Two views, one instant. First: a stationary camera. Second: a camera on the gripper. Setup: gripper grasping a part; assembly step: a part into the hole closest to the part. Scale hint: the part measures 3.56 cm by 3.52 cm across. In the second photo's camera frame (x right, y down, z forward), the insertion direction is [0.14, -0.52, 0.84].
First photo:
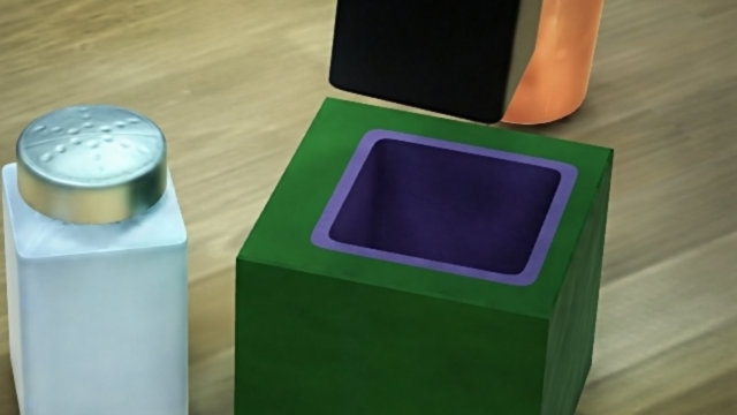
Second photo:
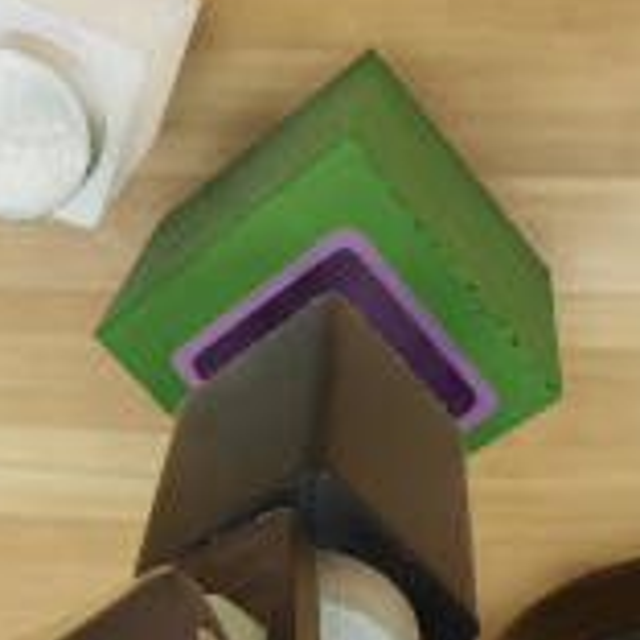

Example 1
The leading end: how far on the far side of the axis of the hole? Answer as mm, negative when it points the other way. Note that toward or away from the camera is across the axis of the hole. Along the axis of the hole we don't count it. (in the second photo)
-8.4

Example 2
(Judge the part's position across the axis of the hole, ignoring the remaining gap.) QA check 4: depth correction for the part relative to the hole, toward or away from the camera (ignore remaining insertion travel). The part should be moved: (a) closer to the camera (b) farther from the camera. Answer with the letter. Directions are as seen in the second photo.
b

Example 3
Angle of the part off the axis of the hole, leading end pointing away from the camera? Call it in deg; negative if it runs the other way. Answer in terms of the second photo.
-1

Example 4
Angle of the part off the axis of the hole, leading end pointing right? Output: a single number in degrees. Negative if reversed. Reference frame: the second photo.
-4

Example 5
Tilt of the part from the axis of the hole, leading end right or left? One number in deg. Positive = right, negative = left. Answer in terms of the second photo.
-4

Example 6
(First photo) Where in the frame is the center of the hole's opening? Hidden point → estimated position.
[447, 204]

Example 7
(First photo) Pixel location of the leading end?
[433, 69]

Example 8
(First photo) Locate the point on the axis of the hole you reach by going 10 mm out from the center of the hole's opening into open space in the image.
[449, 163]

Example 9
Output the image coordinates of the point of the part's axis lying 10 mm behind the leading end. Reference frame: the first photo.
[439, 25]

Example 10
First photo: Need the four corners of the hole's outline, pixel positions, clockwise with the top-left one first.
[377, 136], [564, 170], [521, 277], [324, 239]

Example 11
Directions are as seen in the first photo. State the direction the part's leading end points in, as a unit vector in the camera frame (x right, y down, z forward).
[-0.10, 0.83, 0.55]

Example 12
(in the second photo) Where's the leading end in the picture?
[321, 417]

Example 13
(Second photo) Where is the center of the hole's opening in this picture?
[333, 382]

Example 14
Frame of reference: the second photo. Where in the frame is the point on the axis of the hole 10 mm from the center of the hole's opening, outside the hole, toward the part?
[327, 408]

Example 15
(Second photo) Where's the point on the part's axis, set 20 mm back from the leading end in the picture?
[315, 486]

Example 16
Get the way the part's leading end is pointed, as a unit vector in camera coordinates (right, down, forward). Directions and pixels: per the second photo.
[0.07, -0.54, 0.84]

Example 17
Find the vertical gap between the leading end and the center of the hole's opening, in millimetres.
27.7

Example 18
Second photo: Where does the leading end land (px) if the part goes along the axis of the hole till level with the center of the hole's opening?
[337, 342]

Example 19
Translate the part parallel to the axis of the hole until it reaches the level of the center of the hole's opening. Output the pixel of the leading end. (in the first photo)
[426, 183]

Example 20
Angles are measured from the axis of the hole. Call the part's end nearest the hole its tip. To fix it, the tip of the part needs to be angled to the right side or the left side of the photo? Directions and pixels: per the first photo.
It needs to be angled to the right side.

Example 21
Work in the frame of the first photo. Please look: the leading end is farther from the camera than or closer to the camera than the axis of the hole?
Farther
